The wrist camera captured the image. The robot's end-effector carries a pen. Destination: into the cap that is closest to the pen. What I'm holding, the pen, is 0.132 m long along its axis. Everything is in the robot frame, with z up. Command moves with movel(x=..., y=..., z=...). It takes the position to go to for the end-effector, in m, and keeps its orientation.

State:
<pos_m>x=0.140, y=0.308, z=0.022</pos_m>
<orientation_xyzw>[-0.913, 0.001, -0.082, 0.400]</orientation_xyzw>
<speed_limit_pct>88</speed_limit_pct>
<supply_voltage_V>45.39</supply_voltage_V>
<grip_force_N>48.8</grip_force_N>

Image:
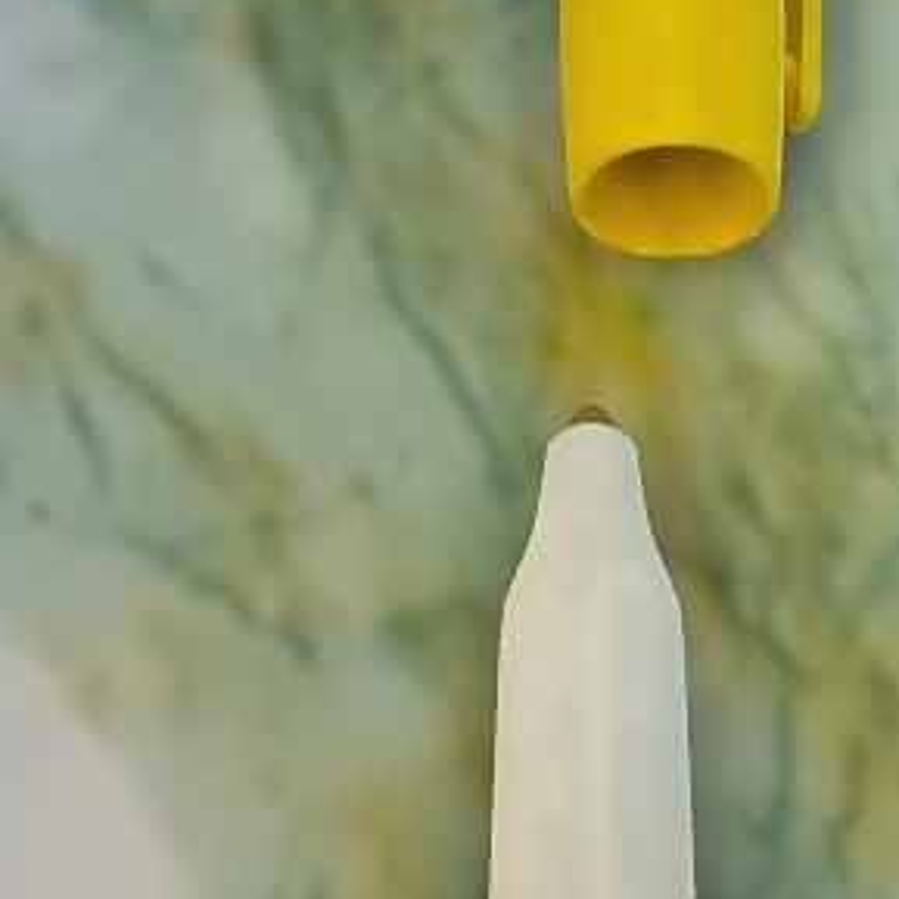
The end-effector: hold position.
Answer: movel(x=0.140, y=0.308, z=0.022)
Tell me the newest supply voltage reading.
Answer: 45.39 V
